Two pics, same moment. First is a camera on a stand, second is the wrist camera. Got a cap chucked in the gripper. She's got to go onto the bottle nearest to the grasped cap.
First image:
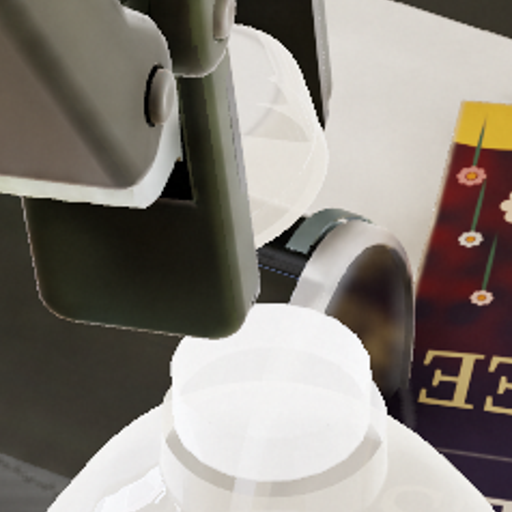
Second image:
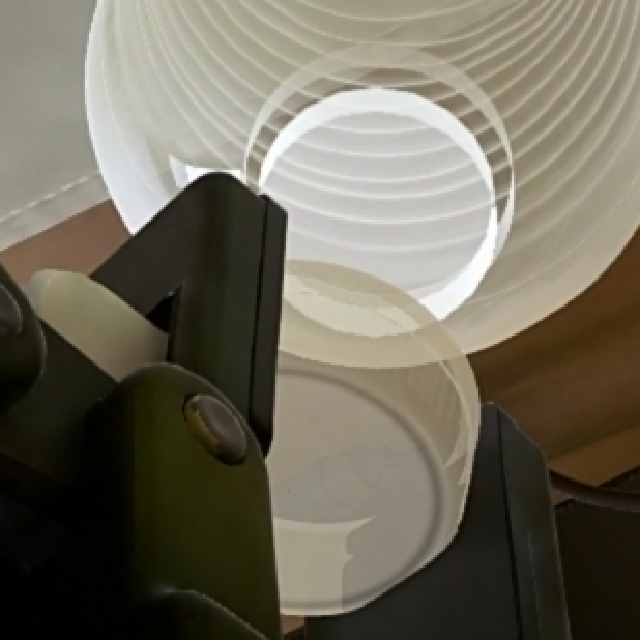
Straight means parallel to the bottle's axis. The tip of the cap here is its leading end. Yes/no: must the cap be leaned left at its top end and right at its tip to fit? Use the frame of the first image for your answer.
no
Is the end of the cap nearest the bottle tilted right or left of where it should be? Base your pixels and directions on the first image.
right
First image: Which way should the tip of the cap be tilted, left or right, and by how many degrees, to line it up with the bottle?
Left, 12.9 degrees
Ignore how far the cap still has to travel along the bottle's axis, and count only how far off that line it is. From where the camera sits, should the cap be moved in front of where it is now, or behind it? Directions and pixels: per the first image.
in front
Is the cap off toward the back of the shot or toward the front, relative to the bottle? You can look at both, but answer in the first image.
Toward the back
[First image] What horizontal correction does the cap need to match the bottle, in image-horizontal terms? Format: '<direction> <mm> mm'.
right 7 mm
